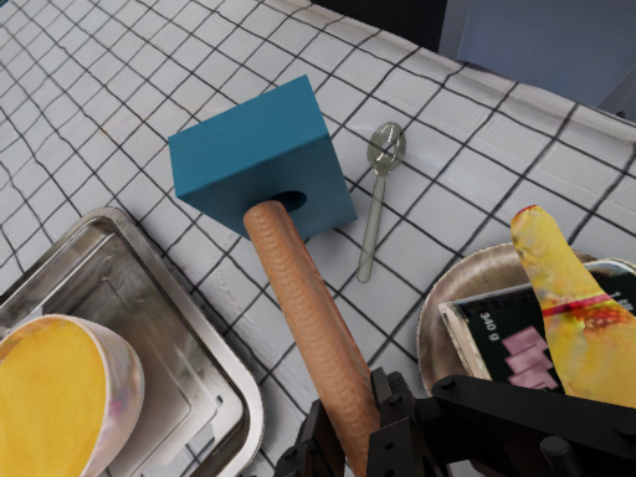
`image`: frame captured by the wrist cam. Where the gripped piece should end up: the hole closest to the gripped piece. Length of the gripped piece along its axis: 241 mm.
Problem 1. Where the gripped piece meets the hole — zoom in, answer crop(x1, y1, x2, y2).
crop(180, 140, 410, 370)
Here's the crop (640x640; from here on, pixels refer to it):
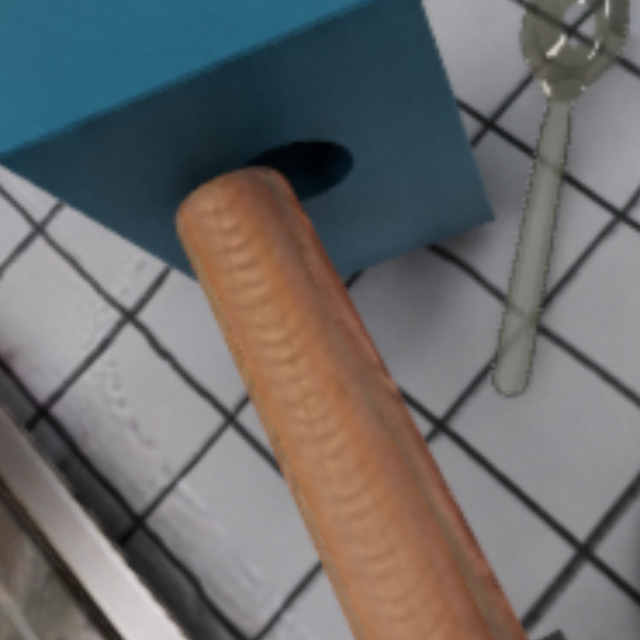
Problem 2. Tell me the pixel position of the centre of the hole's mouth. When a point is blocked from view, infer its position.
(293, 175)
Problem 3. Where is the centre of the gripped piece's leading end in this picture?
(230, 200)
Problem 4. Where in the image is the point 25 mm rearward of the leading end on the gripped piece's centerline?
(277, 300)
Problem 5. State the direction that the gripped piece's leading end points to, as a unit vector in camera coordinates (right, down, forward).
[-0.44, -0.84, 0.32]
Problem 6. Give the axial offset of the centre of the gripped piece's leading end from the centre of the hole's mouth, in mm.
1.7
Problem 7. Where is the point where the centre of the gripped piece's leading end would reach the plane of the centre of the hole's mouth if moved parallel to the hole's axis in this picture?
(228, 193)
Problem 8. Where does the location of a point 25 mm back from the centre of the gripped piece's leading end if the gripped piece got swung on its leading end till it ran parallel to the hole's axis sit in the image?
(256, 307)
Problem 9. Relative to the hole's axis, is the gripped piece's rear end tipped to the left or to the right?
right
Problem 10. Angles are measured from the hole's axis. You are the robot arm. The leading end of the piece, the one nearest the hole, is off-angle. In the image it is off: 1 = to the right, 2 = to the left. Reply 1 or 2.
2
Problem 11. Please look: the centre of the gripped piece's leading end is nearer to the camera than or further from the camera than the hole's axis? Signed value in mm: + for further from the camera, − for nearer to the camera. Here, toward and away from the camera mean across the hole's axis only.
0.7
